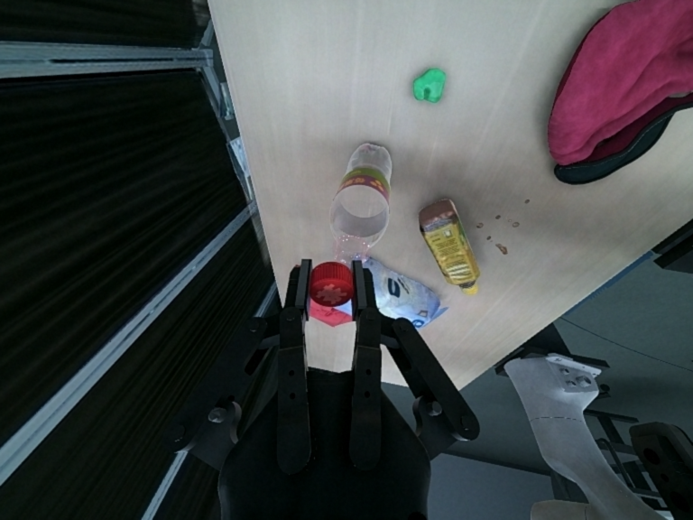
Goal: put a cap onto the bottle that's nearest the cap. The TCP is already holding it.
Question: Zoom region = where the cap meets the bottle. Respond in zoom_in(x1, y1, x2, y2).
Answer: zoom_in(270, 210, 370, 310)
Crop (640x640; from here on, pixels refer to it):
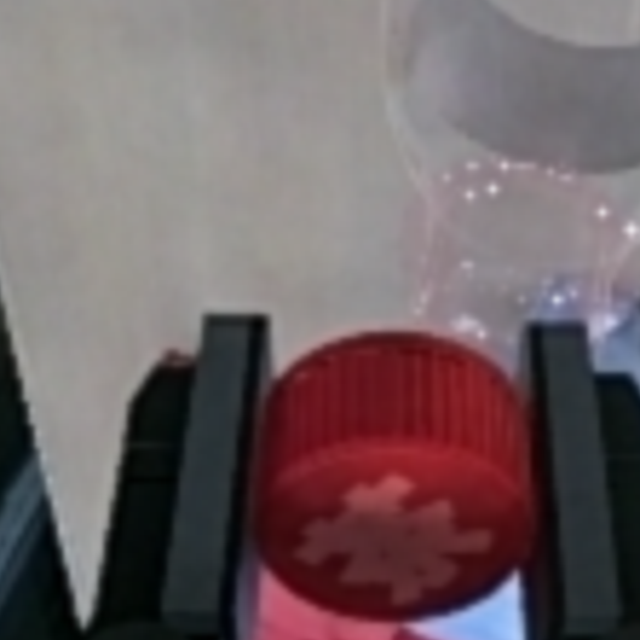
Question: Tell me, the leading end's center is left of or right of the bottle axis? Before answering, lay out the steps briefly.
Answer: Leading end at (394, 428), bottle at (503, 337)
Gap along the axis ≈ 24.0 mm
Pushed straight on, it lands at (437, 284)
Its miss has a component of 77.5 px left
Scale that way ≈ 8.07 px/mm
Offset = 77.5 / 8.07 = 9.6 mm
Answer: Left
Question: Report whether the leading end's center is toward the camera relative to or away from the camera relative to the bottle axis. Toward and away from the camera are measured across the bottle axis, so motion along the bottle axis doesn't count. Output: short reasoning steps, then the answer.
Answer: Leading end at (394, 428), bottle at (503, 337)
Gap along the axis ≈ 24.0 mm
Pushed straight on, it lands at (437, 284)
Its miss has a component of 34.9 px toward the camera
Scale that way ≈ 5.86 px/mm
Offset = 34.9 / 5.86 = 6.0 mm
Answer: Toward
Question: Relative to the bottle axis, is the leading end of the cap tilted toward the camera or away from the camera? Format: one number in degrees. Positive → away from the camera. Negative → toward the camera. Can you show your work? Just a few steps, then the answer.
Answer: Leading end at (394, 428)
10 mm back along its center line: (394, 498)
If it were straight, that would be at (374, 499)
The difference has a component of 4.2 px toward the camera
At about 5.96 px/mm, that's 4.2 / 5.96 = 0.7 mm
Its rear end leans asin(0.7 / 10) = 4° that way, so its leading end points away from the camera
Answer: 4
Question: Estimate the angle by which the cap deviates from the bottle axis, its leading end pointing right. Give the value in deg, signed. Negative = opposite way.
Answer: -11
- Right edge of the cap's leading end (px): (524, 443)
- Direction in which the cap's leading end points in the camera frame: [-0.04, -0.66, 0.75]
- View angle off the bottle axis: 45 degrees
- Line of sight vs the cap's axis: 46 degrees
